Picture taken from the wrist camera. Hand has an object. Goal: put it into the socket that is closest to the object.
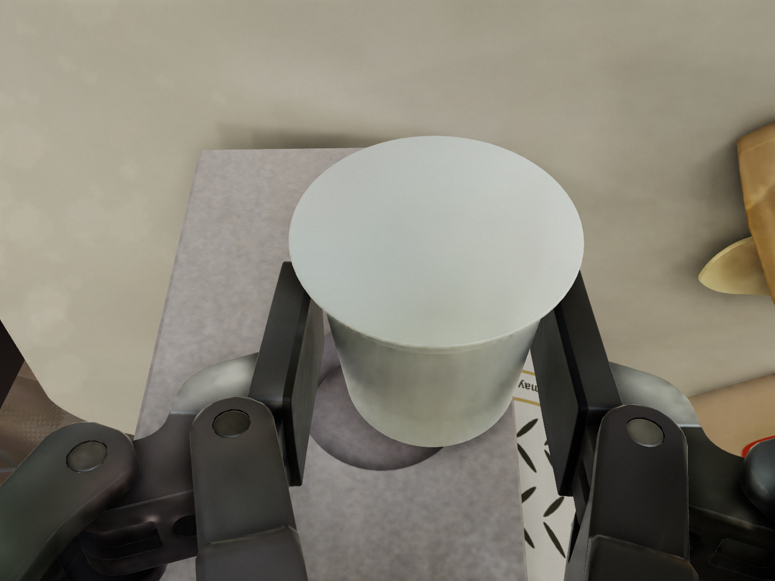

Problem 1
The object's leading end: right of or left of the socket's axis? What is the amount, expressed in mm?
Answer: Right, 11.1 mm
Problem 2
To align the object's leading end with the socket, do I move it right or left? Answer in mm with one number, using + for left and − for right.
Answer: +11.1
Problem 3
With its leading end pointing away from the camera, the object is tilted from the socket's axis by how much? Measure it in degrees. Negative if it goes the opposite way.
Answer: -7
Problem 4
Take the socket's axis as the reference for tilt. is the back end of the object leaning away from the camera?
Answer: yes
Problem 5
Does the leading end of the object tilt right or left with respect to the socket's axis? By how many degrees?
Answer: Left, 1°
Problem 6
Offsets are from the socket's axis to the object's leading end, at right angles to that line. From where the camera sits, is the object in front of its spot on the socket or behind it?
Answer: in front
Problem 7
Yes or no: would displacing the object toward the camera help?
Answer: No
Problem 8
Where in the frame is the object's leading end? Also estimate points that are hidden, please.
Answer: (430, 370)
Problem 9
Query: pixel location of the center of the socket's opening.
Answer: (383, 386)
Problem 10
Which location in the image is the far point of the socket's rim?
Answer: (380, 313)
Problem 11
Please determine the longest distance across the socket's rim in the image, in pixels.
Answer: 172 px
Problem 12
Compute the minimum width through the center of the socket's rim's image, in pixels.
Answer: 156 px
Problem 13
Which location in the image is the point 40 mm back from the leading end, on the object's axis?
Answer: (434, 245)
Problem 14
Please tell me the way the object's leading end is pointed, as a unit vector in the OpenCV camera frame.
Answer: [0.03, 0.64, 0.77]
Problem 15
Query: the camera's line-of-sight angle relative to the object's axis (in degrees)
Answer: 34°
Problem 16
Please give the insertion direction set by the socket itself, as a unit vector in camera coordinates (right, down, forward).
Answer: [0.04, 0.54, 0.84]
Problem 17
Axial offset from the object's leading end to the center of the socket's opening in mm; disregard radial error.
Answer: 15.2 mm
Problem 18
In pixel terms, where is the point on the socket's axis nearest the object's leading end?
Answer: (379, 357)
